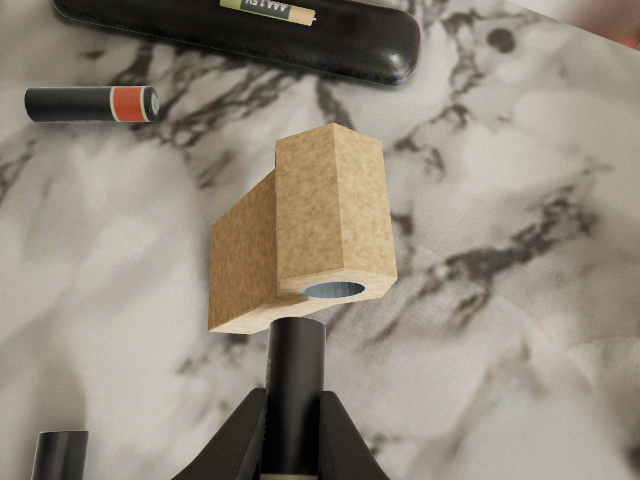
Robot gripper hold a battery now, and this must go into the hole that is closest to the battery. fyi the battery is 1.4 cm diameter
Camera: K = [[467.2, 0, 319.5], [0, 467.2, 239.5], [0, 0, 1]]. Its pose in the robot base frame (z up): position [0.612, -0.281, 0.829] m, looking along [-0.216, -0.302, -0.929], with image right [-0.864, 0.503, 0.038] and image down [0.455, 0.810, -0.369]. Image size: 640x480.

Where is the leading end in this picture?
x=297, y=324
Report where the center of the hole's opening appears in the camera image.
x=334, y=290
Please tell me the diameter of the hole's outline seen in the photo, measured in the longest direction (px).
61 px
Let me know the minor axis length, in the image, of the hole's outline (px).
16 px
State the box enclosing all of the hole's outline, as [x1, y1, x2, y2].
[304, 281, 365, 298]
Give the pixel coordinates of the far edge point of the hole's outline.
x=333, y=298
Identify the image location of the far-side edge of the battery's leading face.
x=298, y=332
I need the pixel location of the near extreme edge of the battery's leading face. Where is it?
x=296, y=315
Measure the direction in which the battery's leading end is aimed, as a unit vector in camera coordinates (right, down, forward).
[0.03, -0.89, 0.46]
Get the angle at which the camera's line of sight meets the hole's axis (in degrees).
75°
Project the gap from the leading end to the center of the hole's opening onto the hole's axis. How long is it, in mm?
8 mm
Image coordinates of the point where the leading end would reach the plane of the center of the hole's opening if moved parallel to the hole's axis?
x=296, y=294
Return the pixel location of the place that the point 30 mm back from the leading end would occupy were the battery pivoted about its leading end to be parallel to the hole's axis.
x=302, y=457
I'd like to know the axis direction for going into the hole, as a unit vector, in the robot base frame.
[-0.46, -0.89, 0.00]
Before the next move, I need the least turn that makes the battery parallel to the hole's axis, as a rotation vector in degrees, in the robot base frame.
[-5, 3, 5]
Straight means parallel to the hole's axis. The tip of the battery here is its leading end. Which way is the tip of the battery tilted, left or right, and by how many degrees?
Right, 5 degrees
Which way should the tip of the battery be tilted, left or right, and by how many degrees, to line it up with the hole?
Left, 5 degrees
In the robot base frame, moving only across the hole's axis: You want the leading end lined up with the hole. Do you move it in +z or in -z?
+z
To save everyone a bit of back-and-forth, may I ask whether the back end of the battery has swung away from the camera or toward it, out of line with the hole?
Toward
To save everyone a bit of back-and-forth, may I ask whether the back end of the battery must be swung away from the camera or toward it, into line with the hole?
Away
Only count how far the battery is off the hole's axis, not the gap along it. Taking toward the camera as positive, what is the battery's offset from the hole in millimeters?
-2 mm
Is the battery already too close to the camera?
No
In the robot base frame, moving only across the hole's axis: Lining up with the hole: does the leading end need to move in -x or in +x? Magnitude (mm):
-x, 9 mm
